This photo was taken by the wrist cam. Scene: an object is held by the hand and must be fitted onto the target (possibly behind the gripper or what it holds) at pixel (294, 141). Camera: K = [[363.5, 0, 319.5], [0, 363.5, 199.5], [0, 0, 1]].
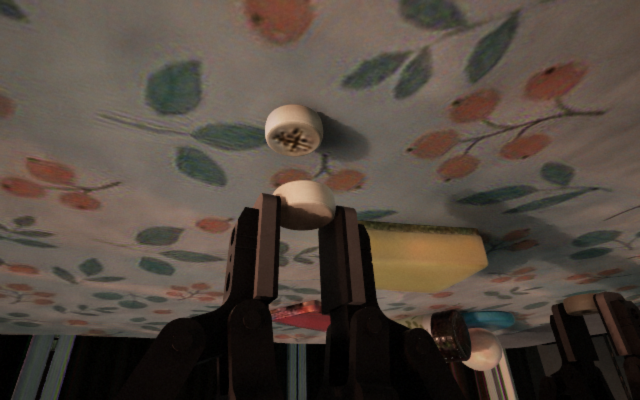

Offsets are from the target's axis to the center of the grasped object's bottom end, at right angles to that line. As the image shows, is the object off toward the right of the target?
Yes

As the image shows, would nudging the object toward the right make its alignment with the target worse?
Yes

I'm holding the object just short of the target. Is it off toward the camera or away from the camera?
It's off away from the camera.

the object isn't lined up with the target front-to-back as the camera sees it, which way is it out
back, away from the camera
